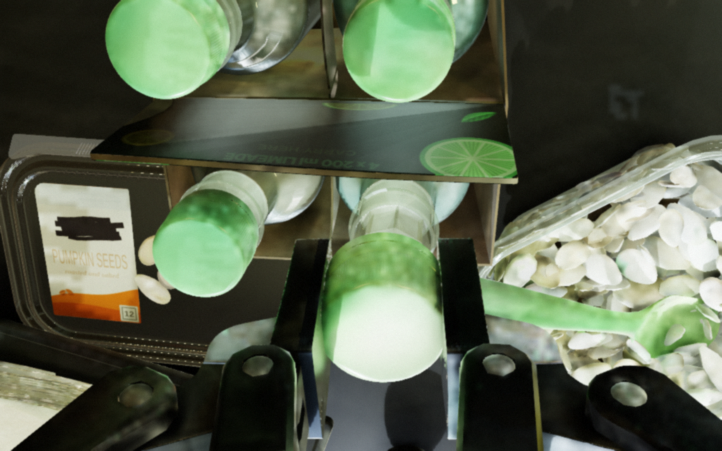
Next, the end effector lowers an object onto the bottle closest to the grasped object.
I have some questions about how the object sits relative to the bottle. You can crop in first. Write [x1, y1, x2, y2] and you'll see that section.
[250, 80, 540, 370]
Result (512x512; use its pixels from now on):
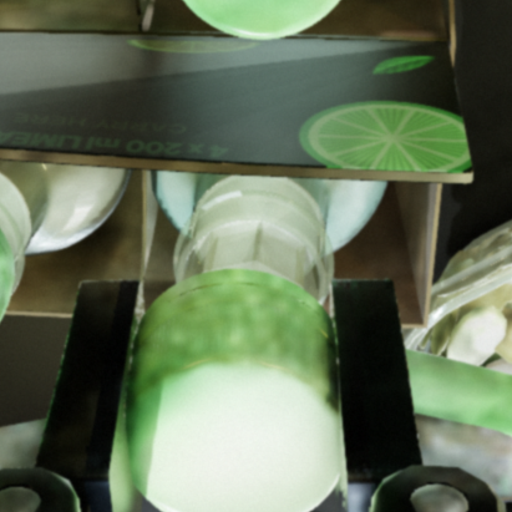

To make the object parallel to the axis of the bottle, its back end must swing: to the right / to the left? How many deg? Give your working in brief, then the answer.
Leading end at [236, 357]
10 mm back along its center line: [235, 407]
If it were straight, that would be at [230, 402]
The difference has a component of 5.4 px to the right
At about 8.86 px/mm, that's 5.4 / 8.86 = 0.6 mm
Its back end leans asin(0.6 / 10) = 3° that way, so its leading end points to the left
Answer: left, 3 degrees

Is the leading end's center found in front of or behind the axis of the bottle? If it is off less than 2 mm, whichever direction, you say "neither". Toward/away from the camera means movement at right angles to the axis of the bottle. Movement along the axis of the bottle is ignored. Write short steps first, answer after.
Leading end at [236, 357], bottle at [246, 322]
Gap along the axis ≈ 32.6 mm
Pushed straight on, it lands at [252, 240]
Its miss has a component of 81.9 px toward the viewer
Scale that way ≈ 6.09 px/mm
Offset = 81.9 / 6.09 = 13.4 mm
Answer: in front

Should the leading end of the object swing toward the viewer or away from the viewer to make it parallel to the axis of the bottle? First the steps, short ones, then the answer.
If it were straight, the object would be seen about 31° from end-on
It's seen about 35° from end-on
Its back end leans 35 - 31 = 4° away from the viewer, so its leading end points toward the viewer
Answer: away

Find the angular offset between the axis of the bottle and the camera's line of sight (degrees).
29 degrees

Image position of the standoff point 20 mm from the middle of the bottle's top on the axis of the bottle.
[236, 395]

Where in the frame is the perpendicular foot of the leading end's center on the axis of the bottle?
[229, 449]
